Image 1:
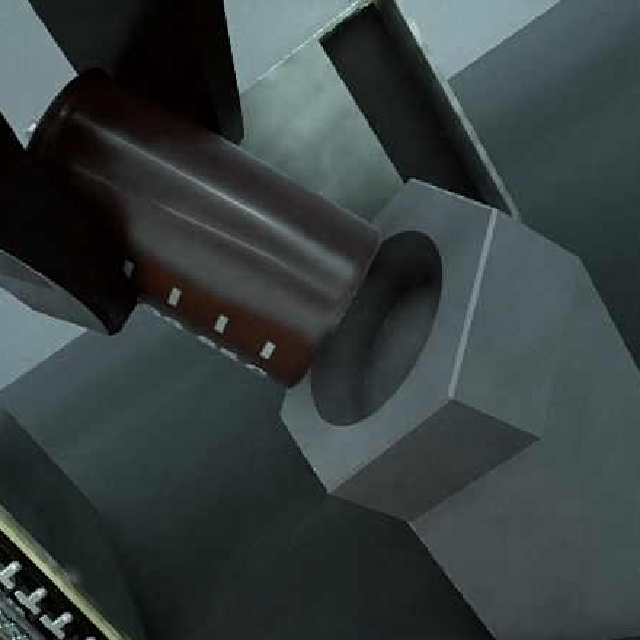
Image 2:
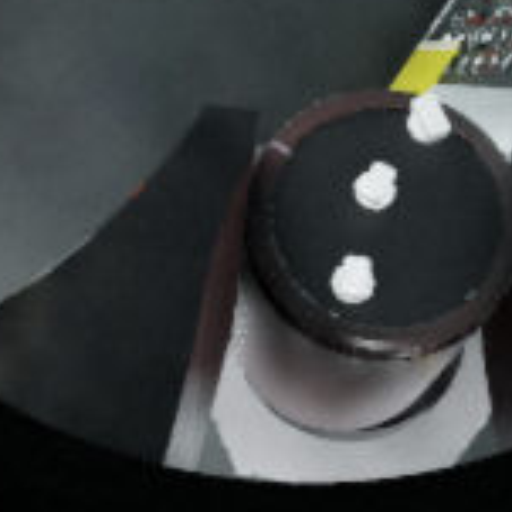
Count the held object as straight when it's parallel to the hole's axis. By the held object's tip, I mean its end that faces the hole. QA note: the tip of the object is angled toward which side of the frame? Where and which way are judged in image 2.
Left

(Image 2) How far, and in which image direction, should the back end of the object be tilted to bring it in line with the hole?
15° to the left

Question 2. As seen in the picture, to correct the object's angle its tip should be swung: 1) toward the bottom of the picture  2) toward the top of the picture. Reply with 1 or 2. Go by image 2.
2
